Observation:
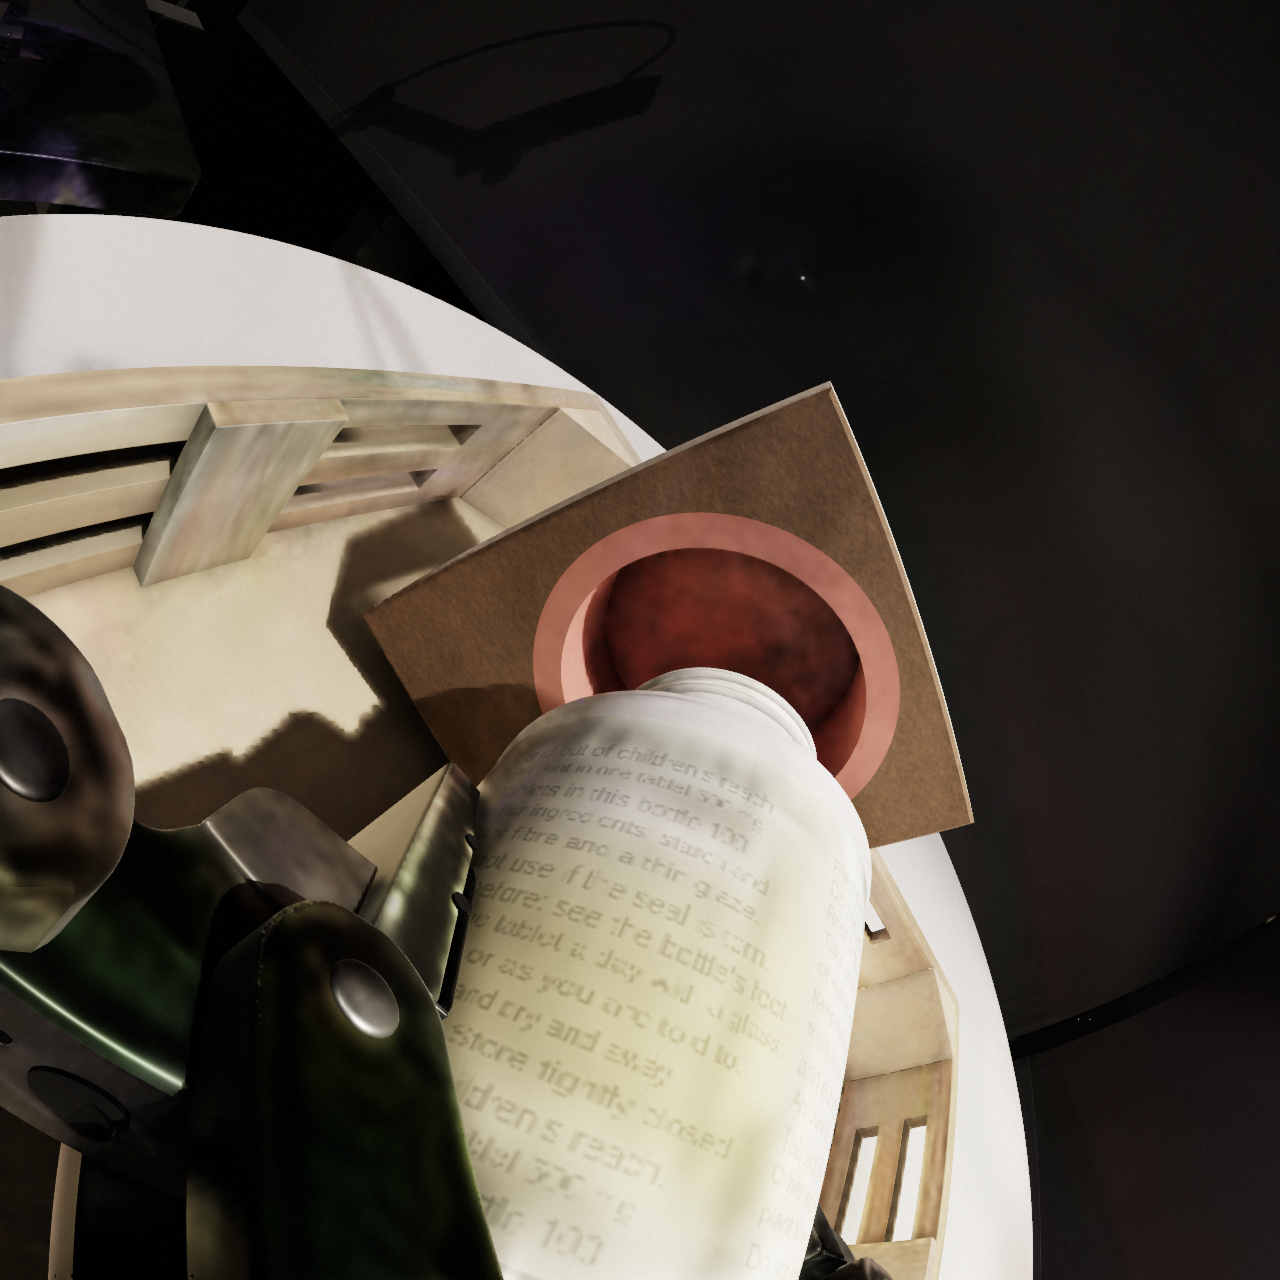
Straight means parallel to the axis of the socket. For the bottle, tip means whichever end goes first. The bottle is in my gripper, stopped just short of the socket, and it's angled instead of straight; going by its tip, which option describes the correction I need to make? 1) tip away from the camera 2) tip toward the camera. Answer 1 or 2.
1
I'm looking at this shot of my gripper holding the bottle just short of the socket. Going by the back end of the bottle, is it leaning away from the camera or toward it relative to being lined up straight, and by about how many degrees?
Away from the camera, 3°
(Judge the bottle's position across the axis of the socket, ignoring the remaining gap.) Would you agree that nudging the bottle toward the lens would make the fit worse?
No
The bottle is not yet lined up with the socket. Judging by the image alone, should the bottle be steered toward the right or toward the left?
Toward the left
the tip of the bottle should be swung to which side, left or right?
left
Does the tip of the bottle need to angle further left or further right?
Further left
